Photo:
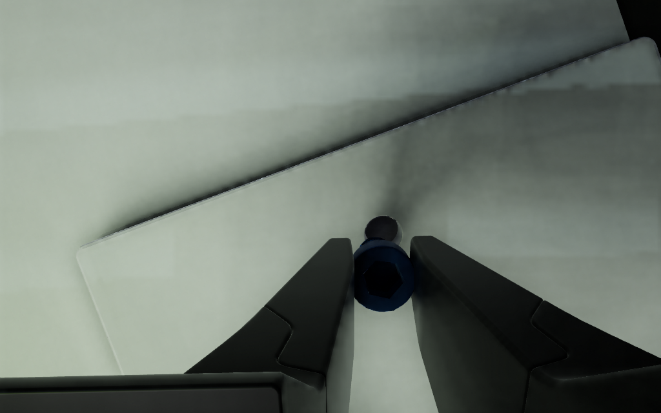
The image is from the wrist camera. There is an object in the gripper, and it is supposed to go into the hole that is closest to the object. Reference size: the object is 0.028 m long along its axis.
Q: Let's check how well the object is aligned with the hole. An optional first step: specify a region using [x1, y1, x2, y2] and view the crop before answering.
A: [340, 170, 480, 310]
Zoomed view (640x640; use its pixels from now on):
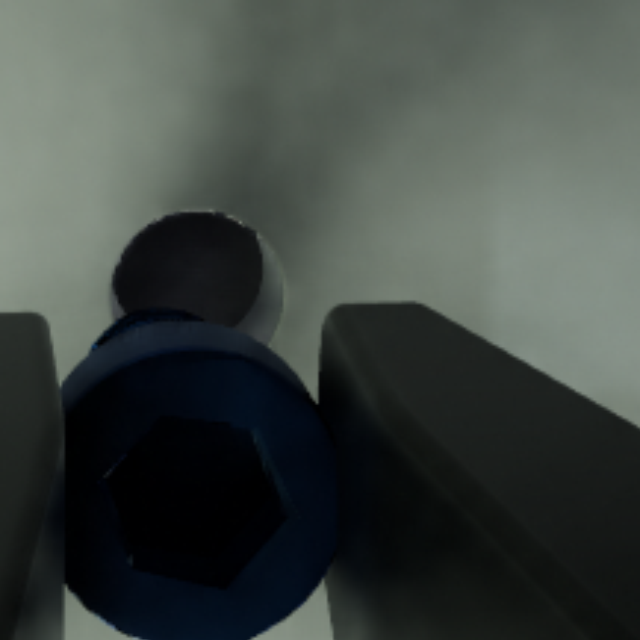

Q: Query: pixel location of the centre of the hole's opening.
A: (197, 295)

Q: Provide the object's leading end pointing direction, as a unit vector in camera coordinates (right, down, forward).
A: [0.03, -0.09, 1.00]

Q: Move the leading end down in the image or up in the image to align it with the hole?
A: Up

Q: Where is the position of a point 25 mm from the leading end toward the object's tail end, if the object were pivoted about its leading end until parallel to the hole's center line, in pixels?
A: (177, 473)

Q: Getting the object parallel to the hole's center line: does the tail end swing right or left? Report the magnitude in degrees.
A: Left, 1°

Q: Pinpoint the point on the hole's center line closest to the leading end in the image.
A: (201, 306)

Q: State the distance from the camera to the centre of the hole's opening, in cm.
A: 13.8 cm

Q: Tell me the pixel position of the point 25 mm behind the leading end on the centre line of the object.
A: (187, 483)

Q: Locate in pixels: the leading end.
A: (159, 383)

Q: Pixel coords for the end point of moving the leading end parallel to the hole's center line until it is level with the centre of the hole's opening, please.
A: (156, 370)

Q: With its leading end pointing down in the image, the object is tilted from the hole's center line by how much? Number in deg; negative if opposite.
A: -1
